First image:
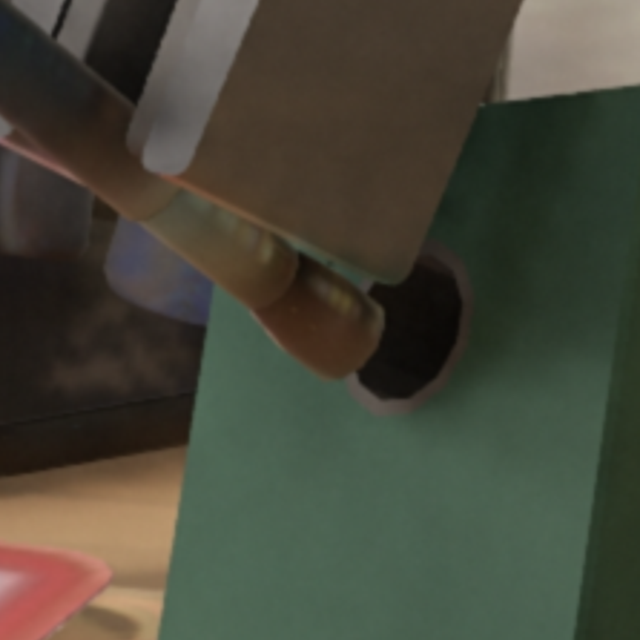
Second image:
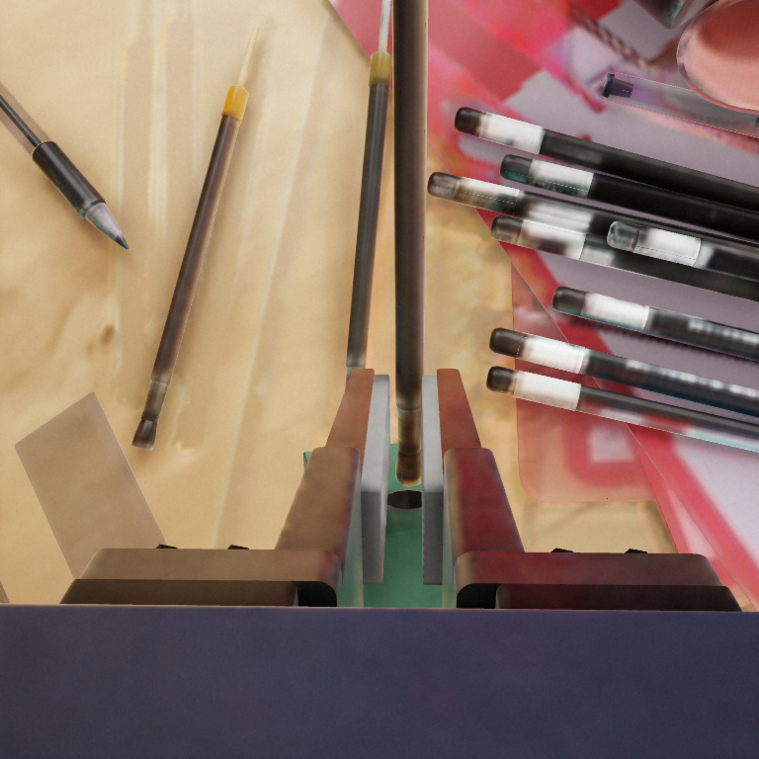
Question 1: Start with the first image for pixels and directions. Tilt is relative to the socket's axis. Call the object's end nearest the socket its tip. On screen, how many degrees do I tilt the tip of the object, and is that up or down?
14°, up
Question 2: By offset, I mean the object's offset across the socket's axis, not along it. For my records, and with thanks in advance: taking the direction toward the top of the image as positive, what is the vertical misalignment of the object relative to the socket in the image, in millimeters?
-2.0 mm
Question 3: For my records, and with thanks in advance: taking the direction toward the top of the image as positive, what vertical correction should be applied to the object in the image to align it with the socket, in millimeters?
+2.0 mm
